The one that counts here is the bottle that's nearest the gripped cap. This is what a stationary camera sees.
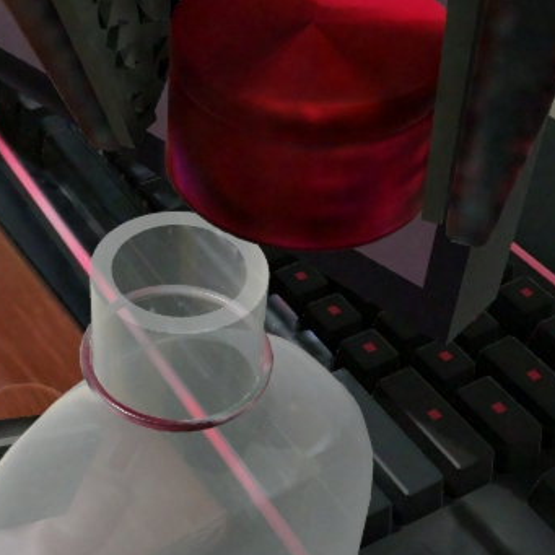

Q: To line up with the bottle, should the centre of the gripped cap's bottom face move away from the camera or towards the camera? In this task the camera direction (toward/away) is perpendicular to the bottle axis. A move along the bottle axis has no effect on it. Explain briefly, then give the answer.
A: Leading end at [298, 161], bottle at [179, 268]
Gap along the axis ≈ 28.9 mm
Pushed straight on, it lands at [277, 340]
Its miss has a component of 62.6 px towards the camera
Scale that way ≈ 5.24 px/mm
Offset = 62.6 / 5.24 = 11.9 mm
Answer: Away
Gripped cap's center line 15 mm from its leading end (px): [310, 46]
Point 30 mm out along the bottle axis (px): [184, 88]
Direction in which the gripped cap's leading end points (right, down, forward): [0.02, 0.80, 0.60]
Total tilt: 1°
